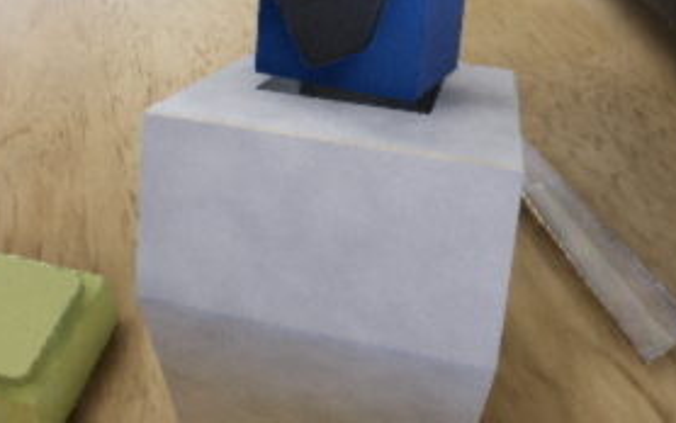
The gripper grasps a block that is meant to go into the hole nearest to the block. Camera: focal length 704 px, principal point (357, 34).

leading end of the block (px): (362, 70)
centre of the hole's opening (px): (358, 81)
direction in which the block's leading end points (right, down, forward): [-0.08, 0.98, 0.18]
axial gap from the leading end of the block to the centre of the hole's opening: 2.3 mm
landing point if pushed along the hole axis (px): (361, 81)

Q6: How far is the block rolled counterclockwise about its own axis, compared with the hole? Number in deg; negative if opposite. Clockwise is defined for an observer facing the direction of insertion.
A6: -10

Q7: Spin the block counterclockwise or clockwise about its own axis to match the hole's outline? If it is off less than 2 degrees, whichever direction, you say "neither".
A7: counterclockwise

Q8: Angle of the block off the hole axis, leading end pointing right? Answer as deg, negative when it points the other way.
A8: 0

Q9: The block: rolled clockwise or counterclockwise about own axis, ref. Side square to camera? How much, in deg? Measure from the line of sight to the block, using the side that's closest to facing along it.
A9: 20 degrees clockwise
